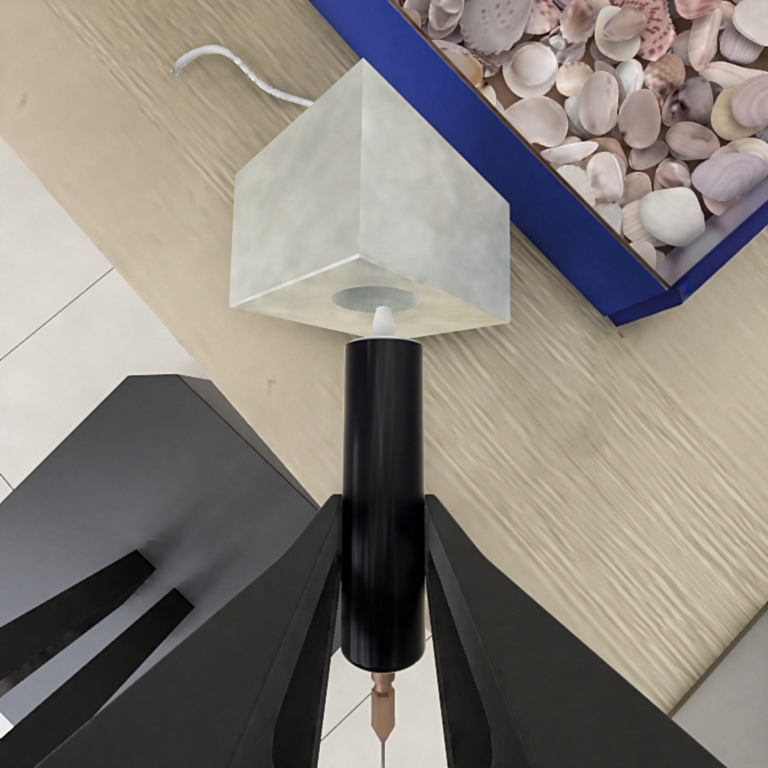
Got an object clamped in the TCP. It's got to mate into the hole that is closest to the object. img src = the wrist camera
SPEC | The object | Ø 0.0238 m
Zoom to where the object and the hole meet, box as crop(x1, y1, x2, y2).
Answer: crop(200, 230, 570, 600)
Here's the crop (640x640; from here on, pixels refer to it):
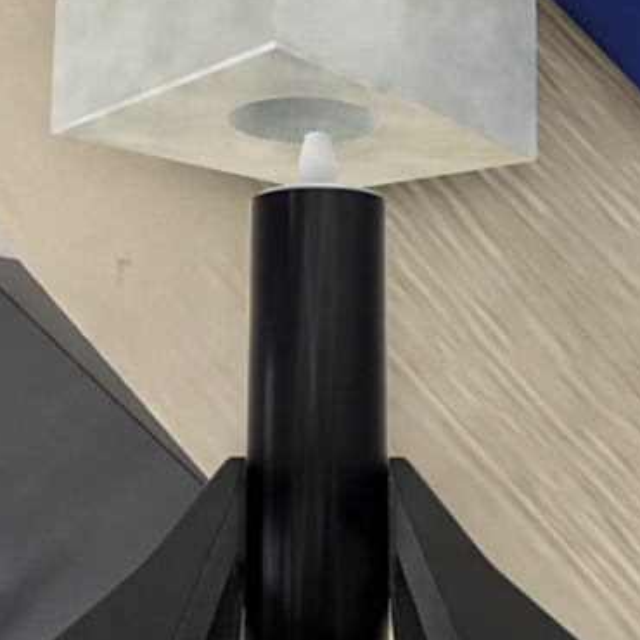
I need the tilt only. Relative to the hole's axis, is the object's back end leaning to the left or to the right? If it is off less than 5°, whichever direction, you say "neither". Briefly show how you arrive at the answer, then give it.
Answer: Leading end at (317,135)
50 mm back along its center line: (317,424)
If it were straight, that would be at (313,422)
The difference has a component of 4.0 px to the right
At about 5.88 px/mm, that's 4.0 / 5.88 = 0.7 mm
Its back end leans asin(0.7 / 50) = 1° that way, so its leading end points to the left
Final answer: neither
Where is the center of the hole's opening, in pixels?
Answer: (304,123)
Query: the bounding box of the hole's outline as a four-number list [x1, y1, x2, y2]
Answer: [227, 97, 381, 143]
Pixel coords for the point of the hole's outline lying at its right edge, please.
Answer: (381,124)
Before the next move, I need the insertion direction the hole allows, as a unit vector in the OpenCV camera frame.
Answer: [0.02, -1.00, 0.07]
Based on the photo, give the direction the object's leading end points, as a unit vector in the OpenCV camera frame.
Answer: [0.00, -1.00, 0.10]
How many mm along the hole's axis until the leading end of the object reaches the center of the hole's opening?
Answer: 1.7 mm
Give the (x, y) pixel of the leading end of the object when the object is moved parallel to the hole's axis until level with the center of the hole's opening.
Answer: (318,126)
